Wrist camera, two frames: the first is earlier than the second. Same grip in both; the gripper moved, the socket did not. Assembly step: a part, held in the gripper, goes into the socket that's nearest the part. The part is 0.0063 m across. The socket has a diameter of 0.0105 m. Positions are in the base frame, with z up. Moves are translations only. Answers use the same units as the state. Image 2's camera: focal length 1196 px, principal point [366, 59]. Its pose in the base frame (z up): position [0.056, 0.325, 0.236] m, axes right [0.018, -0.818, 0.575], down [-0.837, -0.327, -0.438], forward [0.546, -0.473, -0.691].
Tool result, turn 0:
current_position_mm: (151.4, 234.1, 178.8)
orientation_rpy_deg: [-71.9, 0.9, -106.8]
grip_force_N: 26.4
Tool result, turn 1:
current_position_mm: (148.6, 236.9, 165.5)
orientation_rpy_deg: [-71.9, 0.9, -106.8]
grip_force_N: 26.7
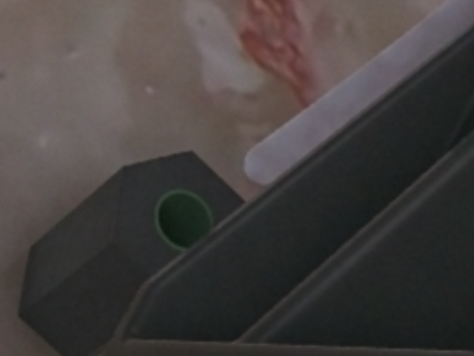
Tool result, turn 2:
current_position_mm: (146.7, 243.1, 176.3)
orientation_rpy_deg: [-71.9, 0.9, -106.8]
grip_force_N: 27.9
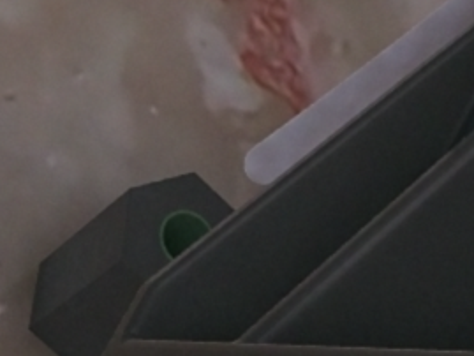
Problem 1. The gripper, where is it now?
(146.7, 243.1, 176.3)
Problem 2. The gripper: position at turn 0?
(151.4, 234.1, 178.8)
